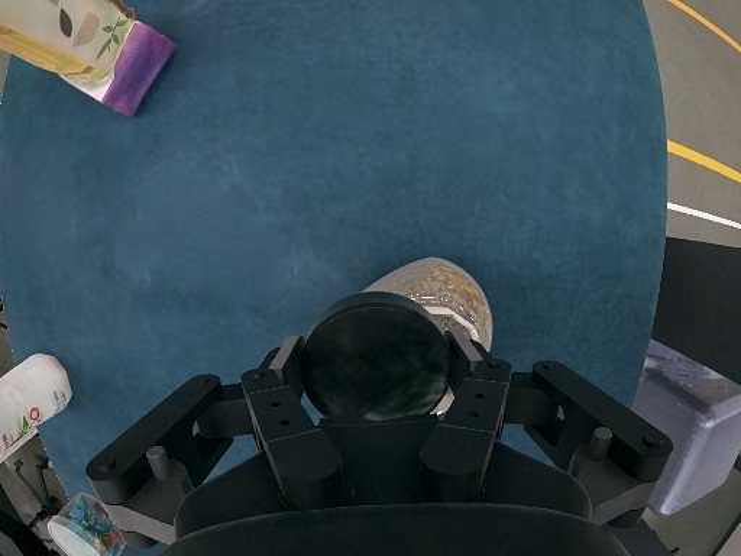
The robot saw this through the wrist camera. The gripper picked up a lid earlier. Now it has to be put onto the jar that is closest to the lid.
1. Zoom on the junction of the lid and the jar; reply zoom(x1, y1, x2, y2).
zoom(180, 190, 540, 550)
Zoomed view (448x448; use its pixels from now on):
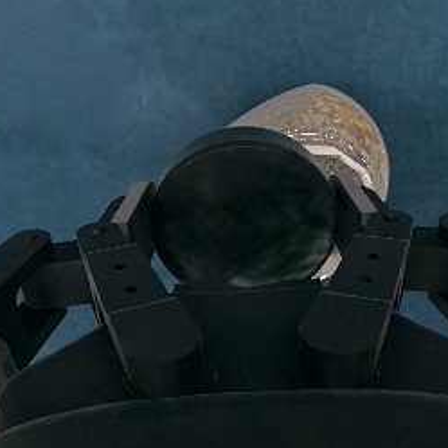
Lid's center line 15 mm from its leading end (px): (244, 232)
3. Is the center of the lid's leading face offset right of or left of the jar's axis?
Left
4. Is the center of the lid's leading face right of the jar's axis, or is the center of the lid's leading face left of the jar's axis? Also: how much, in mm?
Left, 23.1 mm
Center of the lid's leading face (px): (243, 210)
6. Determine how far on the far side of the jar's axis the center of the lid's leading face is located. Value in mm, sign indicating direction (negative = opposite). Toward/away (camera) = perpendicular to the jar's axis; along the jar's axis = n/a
-18.0
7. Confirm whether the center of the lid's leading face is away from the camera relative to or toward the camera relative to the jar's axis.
Toward
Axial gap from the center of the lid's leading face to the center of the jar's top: 9.9 mm
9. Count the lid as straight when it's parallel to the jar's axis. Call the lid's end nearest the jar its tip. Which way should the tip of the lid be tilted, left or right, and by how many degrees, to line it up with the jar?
Left, 3 degrees
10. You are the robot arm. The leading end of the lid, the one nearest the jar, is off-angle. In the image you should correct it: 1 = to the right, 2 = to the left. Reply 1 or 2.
2
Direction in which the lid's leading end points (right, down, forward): [-0.01, -0.28, 0.96]
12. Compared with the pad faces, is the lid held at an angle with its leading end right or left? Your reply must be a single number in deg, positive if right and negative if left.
0
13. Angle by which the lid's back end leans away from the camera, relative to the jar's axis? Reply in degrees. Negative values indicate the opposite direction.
5
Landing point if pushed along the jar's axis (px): (242, 199)
